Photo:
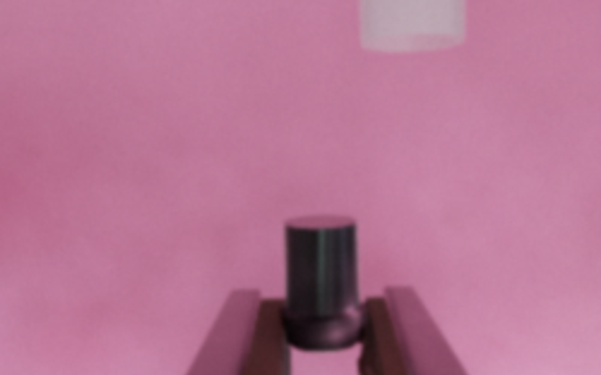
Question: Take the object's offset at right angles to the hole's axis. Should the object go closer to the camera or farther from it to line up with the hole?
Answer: Farther
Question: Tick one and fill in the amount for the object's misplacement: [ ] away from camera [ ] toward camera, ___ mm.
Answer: Toward camera, 2 mm
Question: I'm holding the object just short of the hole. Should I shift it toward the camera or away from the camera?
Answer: I should shift it away from the camera.
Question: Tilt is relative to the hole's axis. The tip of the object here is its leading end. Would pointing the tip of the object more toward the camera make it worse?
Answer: Yes
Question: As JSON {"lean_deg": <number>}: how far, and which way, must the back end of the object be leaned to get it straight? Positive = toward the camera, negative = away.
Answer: {"lean_deg": 6}
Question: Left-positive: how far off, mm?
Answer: 9 mm
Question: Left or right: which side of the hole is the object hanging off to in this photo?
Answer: left
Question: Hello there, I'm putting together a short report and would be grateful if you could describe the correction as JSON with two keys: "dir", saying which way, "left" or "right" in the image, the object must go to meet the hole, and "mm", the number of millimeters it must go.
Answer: {"dir": "right", "mm": 9}
